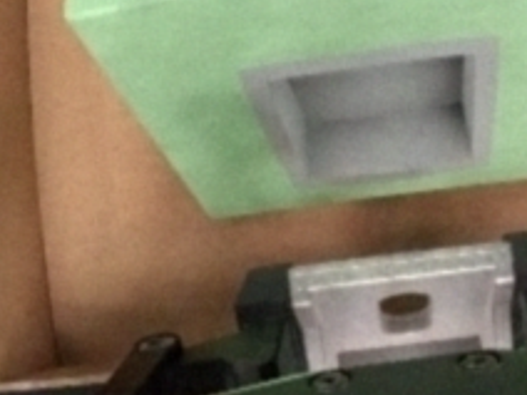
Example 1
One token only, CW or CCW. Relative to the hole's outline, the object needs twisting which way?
CCW

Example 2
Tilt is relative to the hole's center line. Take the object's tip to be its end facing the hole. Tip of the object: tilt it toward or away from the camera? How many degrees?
Toward, 2°
